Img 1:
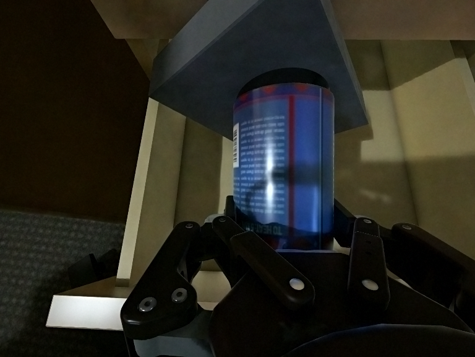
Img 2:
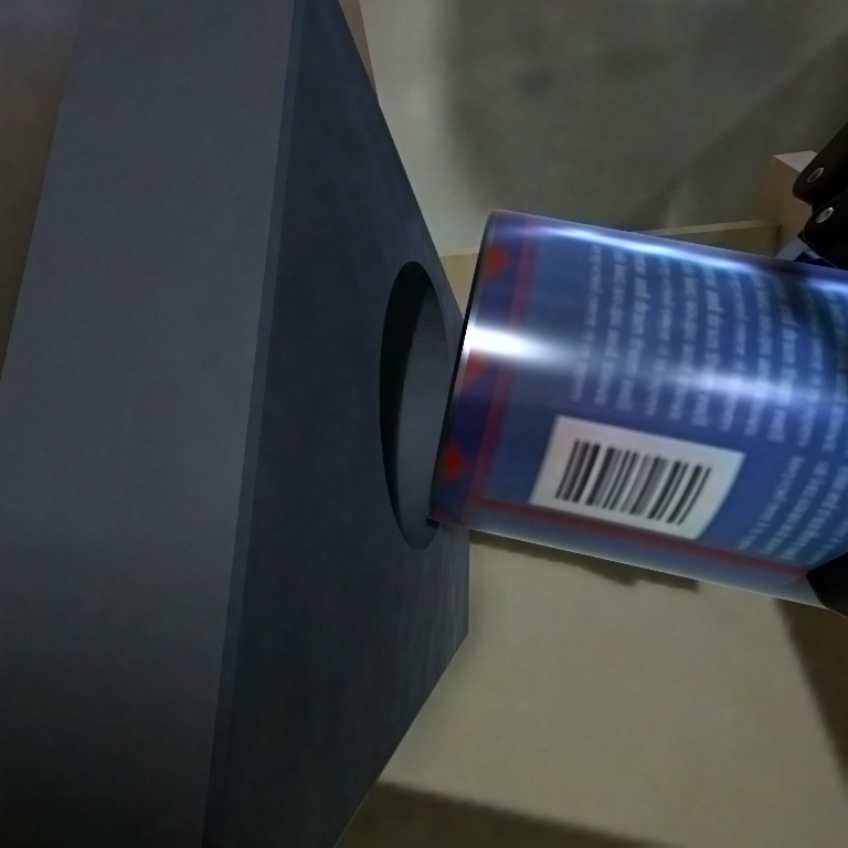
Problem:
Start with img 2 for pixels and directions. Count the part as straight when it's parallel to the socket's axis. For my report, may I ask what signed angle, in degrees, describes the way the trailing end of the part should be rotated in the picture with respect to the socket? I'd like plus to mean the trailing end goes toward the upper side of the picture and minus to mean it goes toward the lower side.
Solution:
+13.4°

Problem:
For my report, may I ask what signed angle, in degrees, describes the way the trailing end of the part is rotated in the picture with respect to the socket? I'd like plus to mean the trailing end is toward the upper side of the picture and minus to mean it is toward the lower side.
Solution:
-13.4°

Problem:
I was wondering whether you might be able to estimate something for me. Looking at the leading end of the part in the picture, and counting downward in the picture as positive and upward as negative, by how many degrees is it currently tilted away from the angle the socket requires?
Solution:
-13.4°

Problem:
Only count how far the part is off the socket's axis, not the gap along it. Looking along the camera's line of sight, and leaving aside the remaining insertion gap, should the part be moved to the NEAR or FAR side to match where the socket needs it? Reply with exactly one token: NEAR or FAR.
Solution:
FAR

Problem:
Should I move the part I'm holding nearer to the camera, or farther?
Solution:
I should move it farther.

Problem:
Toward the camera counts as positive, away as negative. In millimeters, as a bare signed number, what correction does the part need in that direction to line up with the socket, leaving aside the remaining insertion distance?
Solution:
-10.0

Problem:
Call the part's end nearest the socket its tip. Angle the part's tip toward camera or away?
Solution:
away

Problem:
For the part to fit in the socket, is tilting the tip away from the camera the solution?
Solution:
Yes

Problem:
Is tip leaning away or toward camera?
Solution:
toward

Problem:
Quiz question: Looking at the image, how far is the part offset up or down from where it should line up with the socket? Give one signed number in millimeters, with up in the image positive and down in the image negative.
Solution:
+9.4 mm

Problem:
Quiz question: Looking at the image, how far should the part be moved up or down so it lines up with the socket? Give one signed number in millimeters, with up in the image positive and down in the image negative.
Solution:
-9.4 mm
